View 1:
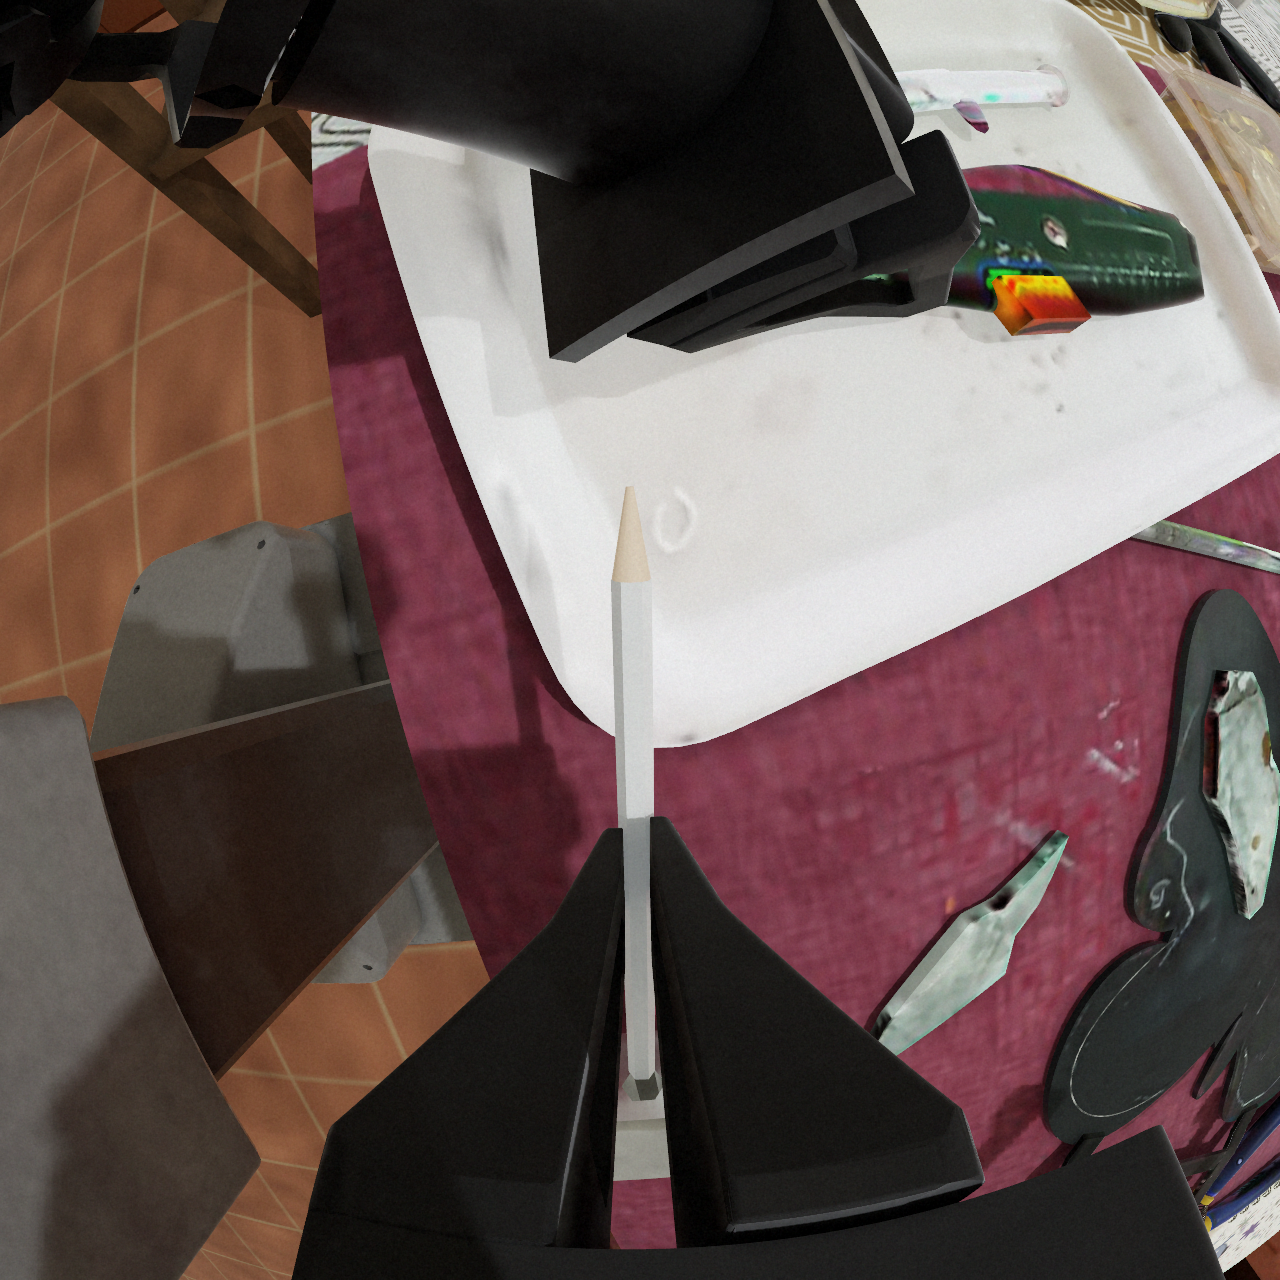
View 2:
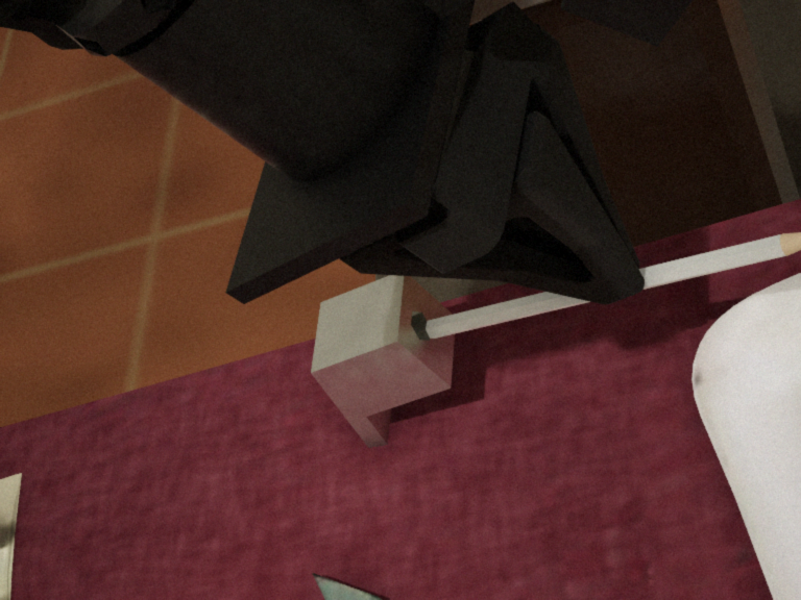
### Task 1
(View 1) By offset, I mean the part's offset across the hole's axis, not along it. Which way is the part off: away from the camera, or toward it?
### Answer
away
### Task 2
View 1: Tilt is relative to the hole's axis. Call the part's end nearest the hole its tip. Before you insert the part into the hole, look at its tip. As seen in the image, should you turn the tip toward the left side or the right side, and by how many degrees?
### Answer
The right side, 7 degrees
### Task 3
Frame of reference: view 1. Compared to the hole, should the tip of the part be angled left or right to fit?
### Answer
Right.
